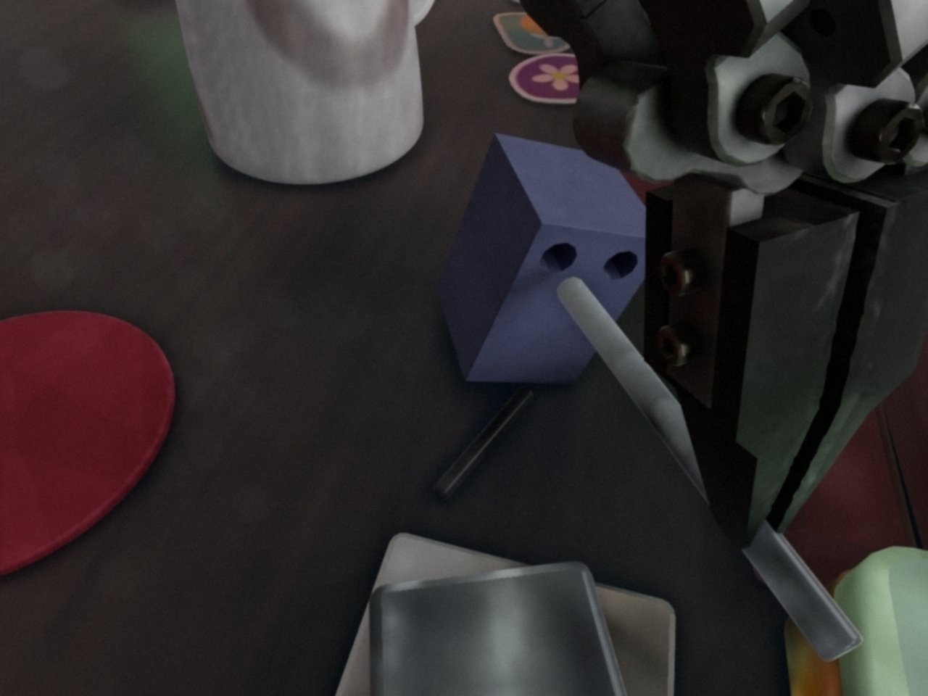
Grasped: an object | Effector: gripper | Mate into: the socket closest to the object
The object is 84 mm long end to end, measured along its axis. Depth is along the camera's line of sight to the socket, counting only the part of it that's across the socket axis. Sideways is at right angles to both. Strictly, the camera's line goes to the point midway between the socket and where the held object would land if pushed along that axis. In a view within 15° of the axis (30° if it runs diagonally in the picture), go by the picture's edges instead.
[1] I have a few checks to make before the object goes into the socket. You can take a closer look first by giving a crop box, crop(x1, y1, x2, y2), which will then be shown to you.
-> crop(480, 200, 670, 390)
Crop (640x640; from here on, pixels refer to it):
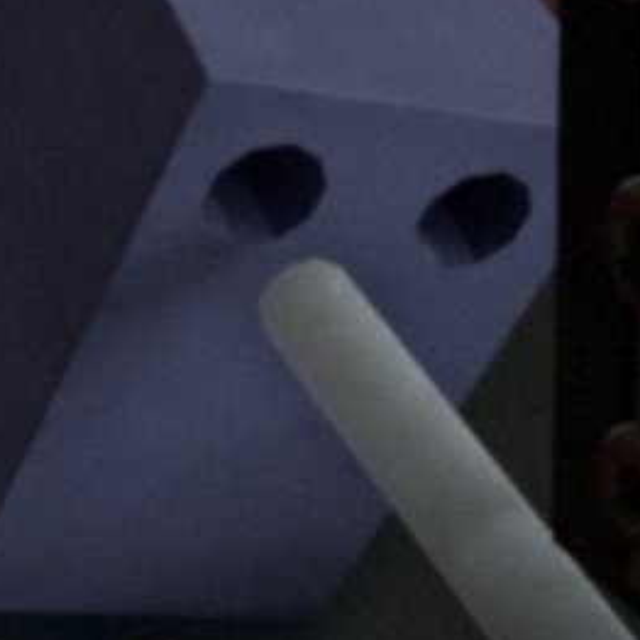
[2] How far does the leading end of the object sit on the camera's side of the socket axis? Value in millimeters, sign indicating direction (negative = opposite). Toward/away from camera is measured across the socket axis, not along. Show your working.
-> Leading end at (296, 291), socket at (264, 195)
Gap along the axis ≈ 8.2 mm
Pushed straight in, it lands at (256, 214)
Its miss has a component of 12.9 px away from the camera
Scale that way ≈ 9.84 px/mm
Offset = 12.9 / 9.84 = 1.3 mm
Answer: -1.3
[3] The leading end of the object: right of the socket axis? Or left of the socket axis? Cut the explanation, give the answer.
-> Left
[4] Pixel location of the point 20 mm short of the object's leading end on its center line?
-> (448, 491)
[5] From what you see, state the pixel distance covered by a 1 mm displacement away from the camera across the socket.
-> 9.9
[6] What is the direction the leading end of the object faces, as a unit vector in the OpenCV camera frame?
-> [-0.37, -0.69, 0.62]
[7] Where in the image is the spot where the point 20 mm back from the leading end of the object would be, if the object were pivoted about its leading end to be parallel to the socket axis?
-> (406, 504)
